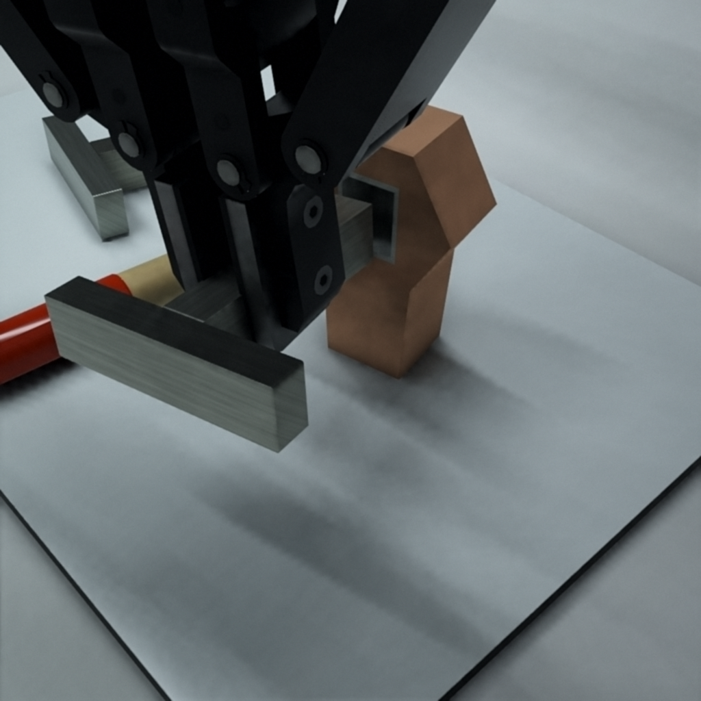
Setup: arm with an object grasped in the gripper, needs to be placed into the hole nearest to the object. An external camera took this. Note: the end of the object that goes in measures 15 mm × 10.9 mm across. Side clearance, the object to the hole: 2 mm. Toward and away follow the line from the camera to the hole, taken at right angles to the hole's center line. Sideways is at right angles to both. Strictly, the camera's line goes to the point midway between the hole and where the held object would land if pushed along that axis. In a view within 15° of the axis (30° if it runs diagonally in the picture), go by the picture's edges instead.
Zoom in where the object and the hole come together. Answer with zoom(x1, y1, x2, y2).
zoom(210, 140, 490, 420)
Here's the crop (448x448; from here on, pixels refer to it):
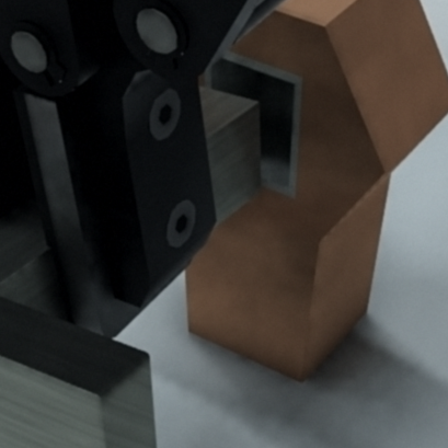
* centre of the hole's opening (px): (250, 122)
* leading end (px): (231, 137)
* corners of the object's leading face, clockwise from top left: (200, 84), (260, 100), (262, 190), (204, 173)
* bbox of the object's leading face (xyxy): [200, 84, 262, 190]
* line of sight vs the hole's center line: 45°
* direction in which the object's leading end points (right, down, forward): [0.56, -0.49, 0.67]
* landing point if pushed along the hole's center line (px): (251, 121)
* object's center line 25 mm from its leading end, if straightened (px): (134, 220)
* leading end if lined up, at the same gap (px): (230, 138)

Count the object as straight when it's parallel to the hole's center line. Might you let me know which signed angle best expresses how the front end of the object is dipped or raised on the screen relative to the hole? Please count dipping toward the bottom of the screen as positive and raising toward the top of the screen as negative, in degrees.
+3°

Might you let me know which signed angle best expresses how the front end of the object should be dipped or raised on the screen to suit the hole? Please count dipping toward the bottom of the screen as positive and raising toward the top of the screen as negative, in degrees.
-3°

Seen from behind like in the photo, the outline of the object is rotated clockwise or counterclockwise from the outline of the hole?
counterclockwise

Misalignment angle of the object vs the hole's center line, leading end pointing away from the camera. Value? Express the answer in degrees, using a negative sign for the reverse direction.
+3
